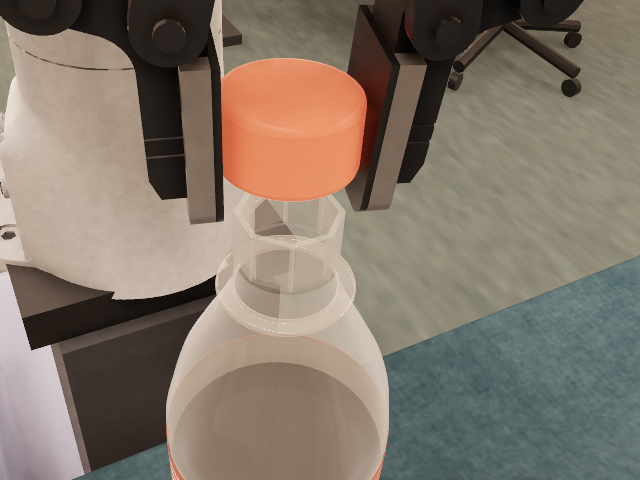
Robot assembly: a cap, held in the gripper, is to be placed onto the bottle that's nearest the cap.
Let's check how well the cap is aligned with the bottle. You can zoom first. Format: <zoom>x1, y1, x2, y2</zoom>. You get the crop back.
<zoom>160, 70, 400, 310</zoom>
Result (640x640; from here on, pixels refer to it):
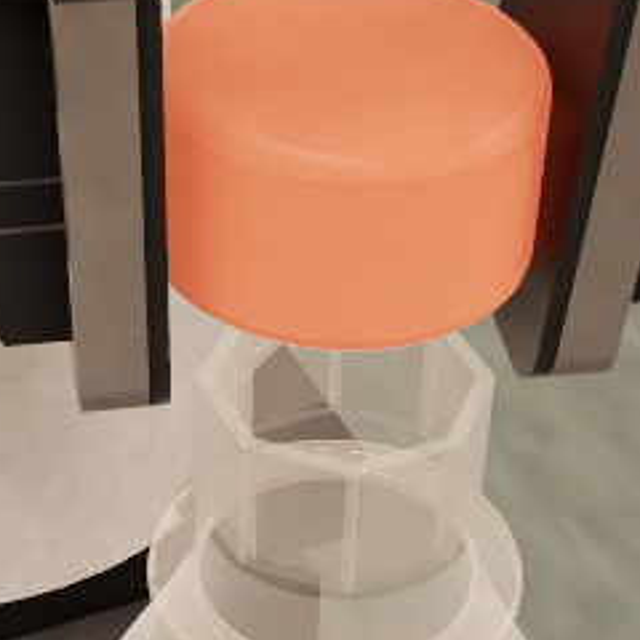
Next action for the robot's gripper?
Move the cap 0.0011 m to the right and 0.0013 m nearer to the camera. Then guide it straight on.
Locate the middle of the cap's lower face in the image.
(340,246)
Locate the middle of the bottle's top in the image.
(346,375)
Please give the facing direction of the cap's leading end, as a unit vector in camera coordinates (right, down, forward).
[-0.07, 0.77, 0.64]
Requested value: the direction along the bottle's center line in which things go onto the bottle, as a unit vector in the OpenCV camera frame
[-0.08, 0.75, 0.66]
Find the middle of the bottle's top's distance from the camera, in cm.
15.2 cm
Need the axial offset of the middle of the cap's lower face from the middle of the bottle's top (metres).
0.0117 m
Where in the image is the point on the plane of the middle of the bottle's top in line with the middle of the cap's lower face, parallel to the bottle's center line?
(333,365)
